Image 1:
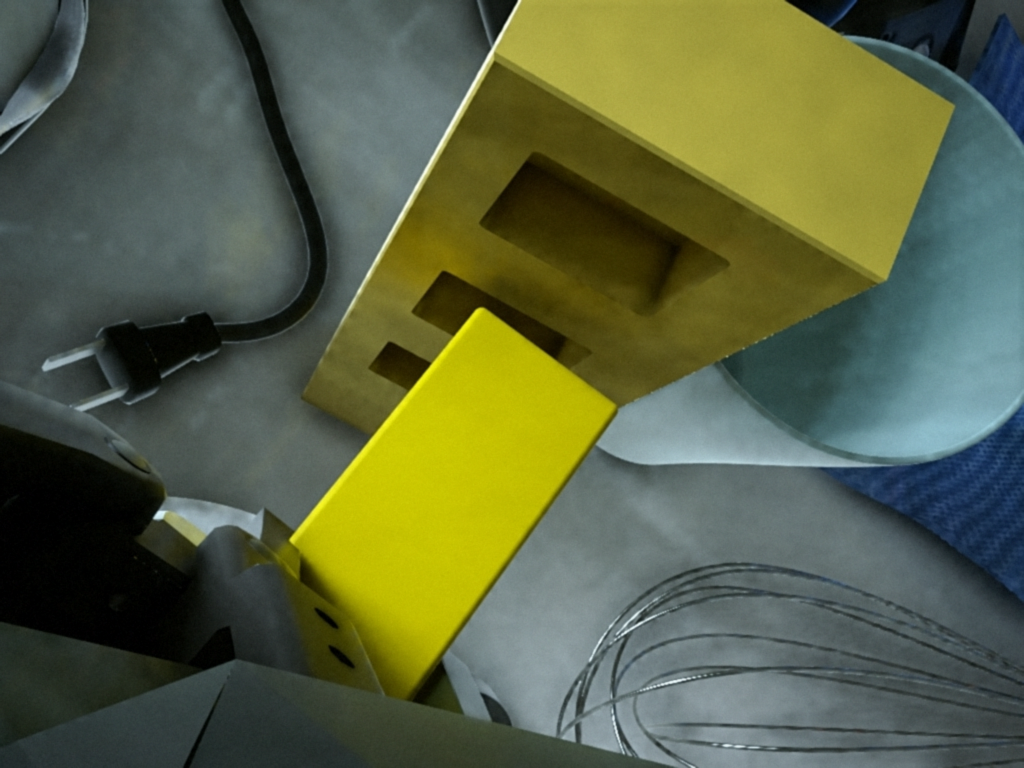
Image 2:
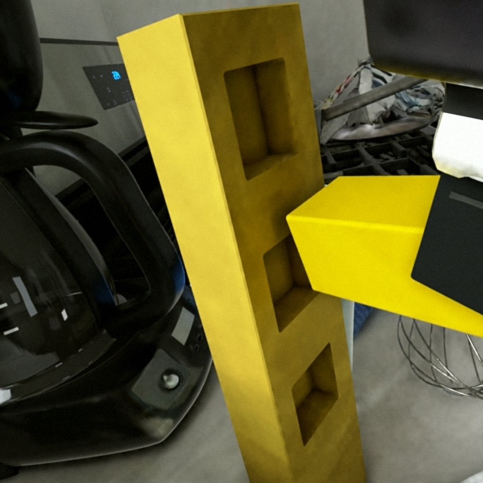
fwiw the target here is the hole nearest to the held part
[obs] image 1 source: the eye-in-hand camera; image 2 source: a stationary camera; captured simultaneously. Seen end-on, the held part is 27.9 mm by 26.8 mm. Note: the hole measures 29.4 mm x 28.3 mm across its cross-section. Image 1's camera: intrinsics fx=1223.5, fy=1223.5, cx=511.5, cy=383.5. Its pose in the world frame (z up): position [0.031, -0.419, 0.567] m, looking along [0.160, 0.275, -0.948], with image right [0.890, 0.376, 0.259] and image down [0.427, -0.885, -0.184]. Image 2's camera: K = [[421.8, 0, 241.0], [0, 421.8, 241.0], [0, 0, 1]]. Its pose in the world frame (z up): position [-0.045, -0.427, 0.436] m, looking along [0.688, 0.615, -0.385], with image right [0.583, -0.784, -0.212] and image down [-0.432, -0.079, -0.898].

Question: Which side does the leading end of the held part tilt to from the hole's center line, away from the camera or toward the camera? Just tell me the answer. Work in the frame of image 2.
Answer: away
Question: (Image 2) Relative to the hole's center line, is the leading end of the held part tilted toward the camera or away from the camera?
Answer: away
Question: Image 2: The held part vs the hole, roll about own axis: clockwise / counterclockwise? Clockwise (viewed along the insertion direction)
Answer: counterclockwise
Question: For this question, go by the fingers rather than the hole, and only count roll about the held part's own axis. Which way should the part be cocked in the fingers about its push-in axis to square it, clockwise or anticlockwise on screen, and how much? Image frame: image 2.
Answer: clockwise, 14°
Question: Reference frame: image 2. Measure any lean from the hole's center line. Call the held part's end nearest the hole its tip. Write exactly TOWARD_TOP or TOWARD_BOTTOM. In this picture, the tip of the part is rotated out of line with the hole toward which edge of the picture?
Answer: TOWARD_TOP
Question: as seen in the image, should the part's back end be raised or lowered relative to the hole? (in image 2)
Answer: it should be raised.
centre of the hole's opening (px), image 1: (497, 331)
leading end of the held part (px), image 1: (533, 384)
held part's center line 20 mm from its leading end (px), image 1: (461, 478)
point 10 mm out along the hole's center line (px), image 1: (472, 381)
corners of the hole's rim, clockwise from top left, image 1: (443, 269), (594, 352), (543, 385), (410, 312)
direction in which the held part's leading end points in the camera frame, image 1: [0.57, -0.73, 0.38]
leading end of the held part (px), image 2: (325, 232)
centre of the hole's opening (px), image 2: (295, 274)
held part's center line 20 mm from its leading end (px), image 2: (377, 239)
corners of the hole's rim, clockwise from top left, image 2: (262, 255), (310, 218), (321, 290), (279, 334)
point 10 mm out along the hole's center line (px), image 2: (320, 279)
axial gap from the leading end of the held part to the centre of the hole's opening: 9 mm
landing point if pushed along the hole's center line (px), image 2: (300, 230)
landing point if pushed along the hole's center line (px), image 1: (556, 335)
